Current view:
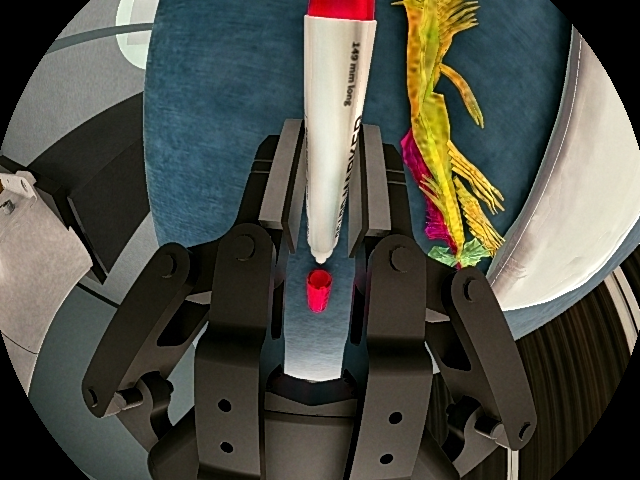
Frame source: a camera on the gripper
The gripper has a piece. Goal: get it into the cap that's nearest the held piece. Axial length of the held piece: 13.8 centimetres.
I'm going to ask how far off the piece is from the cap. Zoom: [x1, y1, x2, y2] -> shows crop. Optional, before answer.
[270, 210, 370, 310]
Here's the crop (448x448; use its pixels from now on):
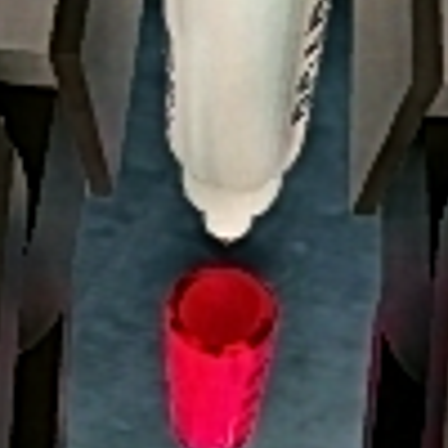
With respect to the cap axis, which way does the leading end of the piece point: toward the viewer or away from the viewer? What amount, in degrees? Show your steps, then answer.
If it were straight, the piece would be seen about 37° from end-on
It's seen about 23° from end-on
Its tail end leans 37 - 23 = 14° toward the viewer, so its leading end points away from the viewer
Answer: away, 14°
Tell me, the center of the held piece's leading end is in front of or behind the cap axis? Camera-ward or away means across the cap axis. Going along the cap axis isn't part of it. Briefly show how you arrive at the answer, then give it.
Leading end at (226, 238), cap at (221, 309)
Gap along the axis ≈ 14.3 mm
Pushed straight in, it lands at (222, 294)
Its miss has a component of 15.2 px away from the viewer
Scale that way ≈ 5.42 px/mm
Offset = 15.2 / 5.42 = 2.8 mm
Answer: behind
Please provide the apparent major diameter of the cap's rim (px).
84 px
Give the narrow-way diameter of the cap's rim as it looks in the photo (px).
70 px
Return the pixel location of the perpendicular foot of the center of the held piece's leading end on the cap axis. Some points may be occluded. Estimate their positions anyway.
(225, 254)
